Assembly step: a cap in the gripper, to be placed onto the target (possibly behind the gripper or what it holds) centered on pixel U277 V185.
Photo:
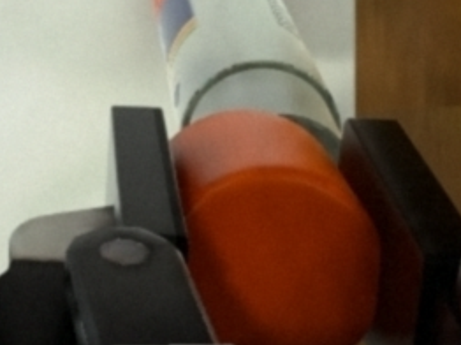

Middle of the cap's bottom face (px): (241, 204)
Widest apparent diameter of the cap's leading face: 200 px
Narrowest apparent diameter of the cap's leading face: 188 px
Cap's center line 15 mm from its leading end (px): (258, 246)
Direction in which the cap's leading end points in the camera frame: [0.06, -0.17, 0.98]
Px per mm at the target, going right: 6.6
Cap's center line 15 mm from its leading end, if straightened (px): (256, 259)
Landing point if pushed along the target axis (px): (226, 149)

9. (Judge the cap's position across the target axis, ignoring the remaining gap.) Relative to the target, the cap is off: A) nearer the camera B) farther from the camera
A

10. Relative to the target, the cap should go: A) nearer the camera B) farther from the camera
B

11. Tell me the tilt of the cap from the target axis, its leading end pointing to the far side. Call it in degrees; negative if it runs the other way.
6.5

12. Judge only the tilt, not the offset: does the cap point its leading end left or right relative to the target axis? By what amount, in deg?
2.9° left

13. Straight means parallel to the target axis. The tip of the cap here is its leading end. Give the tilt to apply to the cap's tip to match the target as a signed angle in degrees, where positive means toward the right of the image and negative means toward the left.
+2.9°
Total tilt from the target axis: 7.1°
